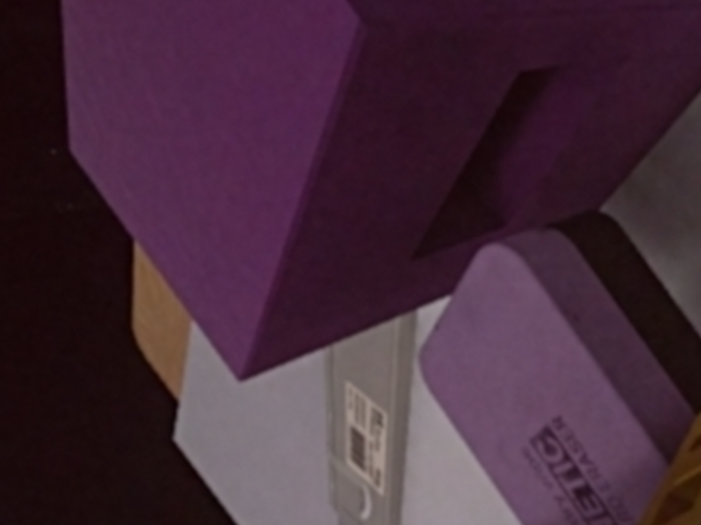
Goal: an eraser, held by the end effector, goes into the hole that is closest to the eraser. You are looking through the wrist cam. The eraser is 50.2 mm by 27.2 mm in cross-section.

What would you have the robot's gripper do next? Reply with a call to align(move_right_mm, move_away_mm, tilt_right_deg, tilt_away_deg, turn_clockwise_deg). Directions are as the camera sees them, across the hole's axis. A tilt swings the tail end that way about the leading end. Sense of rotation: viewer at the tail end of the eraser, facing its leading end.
align(15.7, -11.4, 0, 4, 1)
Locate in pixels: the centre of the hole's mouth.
x=511, y=166
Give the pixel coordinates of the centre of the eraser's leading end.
x=494, y=279
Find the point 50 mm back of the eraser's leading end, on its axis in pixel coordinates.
x=634, y=476
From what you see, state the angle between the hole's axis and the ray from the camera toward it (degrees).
69.2°
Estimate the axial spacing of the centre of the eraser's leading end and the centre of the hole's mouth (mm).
12 mm
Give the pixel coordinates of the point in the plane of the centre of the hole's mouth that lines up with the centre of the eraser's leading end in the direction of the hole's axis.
x=459, y=230
